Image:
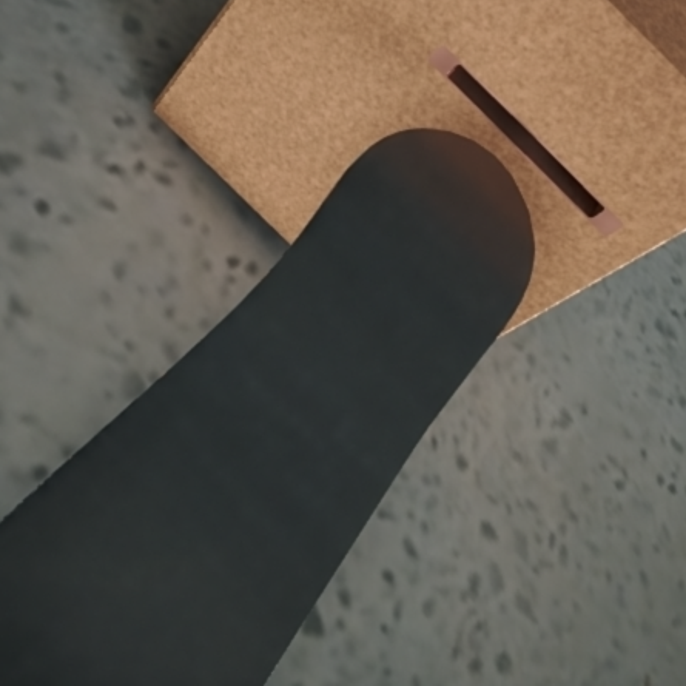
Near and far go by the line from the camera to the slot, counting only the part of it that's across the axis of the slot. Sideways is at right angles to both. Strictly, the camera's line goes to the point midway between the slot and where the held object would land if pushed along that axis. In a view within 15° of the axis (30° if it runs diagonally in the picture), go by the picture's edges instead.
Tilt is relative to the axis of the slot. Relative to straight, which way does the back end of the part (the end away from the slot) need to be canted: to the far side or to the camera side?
Camera side
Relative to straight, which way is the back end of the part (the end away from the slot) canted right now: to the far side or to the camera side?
Far side
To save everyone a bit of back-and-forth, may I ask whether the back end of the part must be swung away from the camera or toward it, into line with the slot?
Toward
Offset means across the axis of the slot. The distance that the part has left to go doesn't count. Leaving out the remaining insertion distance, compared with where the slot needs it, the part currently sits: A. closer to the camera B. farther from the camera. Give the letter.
A
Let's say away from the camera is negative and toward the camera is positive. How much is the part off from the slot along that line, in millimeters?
+1.5 mm
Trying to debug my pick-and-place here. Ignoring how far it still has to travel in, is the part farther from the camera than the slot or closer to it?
Closer
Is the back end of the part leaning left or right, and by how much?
Left, 2°
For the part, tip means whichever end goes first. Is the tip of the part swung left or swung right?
It's swung right.
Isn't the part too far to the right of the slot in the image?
No
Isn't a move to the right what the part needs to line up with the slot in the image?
Yes
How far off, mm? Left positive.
1.8 mm
